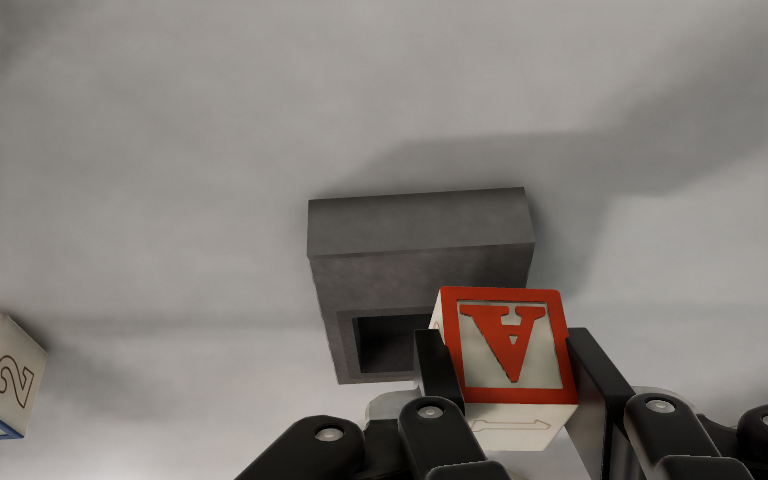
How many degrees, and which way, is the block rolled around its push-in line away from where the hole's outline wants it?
8° clockwise.
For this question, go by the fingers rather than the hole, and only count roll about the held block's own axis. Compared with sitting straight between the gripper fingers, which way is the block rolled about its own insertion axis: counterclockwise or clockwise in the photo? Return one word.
clockwise
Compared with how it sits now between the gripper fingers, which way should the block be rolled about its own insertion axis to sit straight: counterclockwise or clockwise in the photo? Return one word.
counterclockwise
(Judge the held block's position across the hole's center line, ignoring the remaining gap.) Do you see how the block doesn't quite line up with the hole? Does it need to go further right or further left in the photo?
It needs to go further left.
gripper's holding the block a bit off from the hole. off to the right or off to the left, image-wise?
to the right
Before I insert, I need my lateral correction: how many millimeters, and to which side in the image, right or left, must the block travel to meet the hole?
20.7 mm, left
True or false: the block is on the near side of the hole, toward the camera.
True
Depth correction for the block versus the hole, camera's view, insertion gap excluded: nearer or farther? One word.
farther
